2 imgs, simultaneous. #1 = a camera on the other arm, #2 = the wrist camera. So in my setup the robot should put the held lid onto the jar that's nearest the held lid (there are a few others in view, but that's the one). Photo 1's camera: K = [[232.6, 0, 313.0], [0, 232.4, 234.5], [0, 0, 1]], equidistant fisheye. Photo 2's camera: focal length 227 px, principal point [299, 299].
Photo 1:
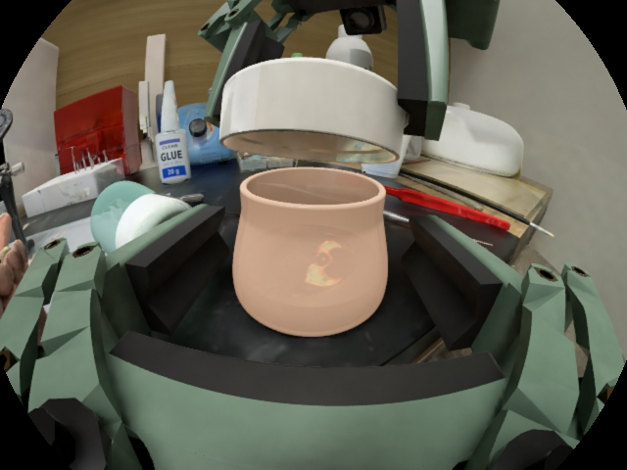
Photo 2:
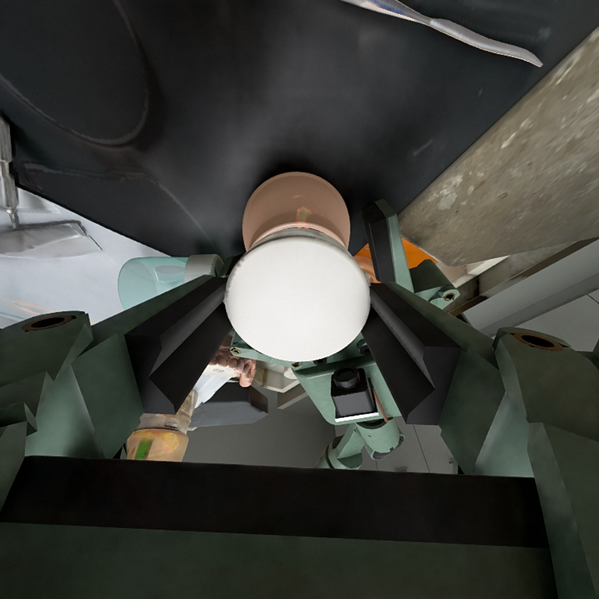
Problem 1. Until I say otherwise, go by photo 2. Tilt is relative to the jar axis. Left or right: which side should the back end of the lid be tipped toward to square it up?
Right
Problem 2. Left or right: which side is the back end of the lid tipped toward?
Left
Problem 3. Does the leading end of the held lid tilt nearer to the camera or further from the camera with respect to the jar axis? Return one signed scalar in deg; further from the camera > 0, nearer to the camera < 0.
16
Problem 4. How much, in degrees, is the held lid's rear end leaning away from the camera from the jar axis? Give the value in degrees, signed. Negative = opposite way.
-16
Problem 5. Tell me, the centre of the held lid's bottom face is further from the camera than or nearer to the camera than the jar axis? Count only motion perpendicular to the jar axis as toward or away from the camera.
Further
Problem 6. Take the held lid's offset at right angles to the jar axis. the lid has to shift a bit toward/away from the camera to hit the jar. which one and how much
toward, 3 mm
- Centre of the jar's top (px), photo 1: [313, 181]
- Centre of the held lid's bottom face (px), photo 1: [309, 151]
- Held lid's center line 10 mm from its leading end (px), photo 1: [312, 121]
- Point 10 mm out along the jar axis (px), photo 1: [314, 152]
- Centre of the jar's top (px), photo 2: [298, 269]
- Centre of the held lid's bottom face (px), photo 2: [298, 289]
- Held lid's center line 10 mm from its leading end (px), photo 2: [297, 300]
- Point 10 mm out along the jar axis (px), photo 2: [299, 283]
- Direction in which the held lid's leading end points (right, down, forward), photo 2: [0.02, -0.50, 0.86]
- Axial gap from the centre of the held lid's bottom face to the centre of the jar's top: 11 mm
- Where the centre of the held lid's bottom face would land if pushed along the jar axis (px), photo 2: [297, 274]
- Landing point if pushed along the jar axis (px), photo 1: [308, 183]
